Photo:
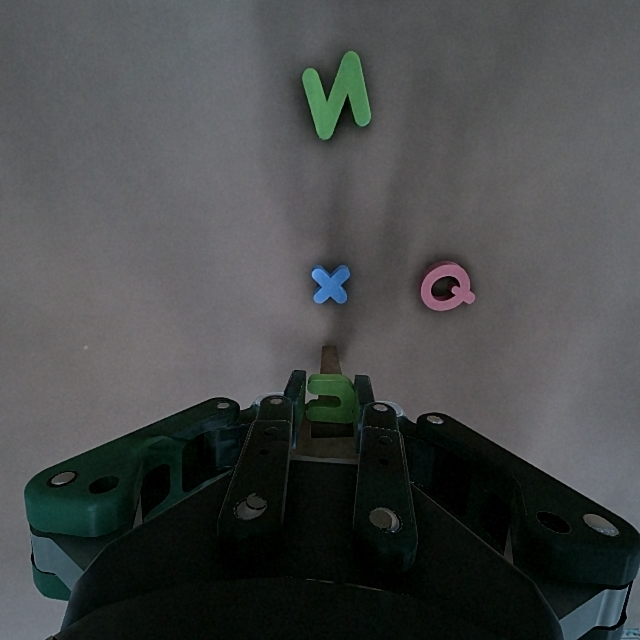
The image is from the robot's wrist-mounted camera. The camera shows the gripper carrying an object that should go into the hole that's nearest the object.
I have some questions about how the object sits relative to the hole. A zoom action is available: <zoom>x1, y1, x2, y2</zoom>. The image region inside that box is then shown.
<zoom>280, 340, 400, 460</zoom>
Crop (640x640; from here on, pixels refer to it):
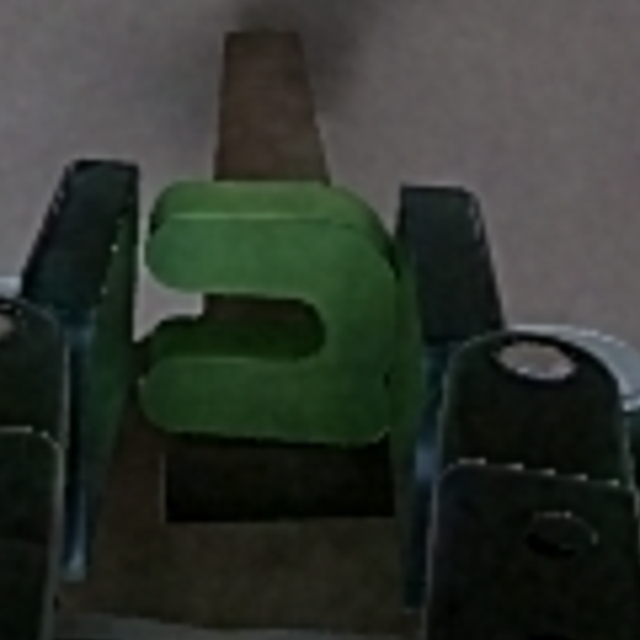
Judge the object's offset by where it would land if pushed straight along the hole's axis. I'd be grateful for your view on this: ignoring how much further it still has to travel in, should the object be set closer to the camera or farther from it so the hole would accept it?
closer
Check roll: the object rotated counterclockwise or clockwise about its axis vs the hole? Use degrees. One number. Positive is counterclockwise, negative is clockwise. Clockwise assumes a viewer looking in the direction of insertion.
-3
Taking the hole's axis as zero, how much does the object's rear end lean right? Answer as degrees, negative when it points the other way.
1
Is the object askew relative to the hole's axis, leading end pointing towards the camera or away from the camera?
Towards
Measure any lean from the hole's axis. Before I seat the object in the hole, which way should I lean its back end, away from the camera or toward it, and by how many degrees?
Toward the camera, by 14 degrees.
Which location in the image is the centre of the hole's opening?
(292, 482)
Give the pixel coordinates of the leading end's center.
(272, 421)
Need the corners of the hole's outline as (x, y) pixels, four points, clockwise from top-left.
(162, 451), (417, 443), (428, 516), (160, 524)
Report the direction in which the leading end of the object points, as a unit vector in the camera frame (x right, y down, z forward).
[0.00, 0.97, 0.23]
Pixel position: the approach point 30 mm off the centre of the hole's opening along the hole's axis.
(288, 235)
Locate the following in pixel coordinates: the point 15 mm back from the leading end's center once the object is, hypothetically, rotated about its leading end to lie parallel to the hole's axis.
(269, 301)
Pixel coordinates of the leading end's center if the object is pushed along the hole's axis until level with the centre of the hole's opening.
(272, 457)
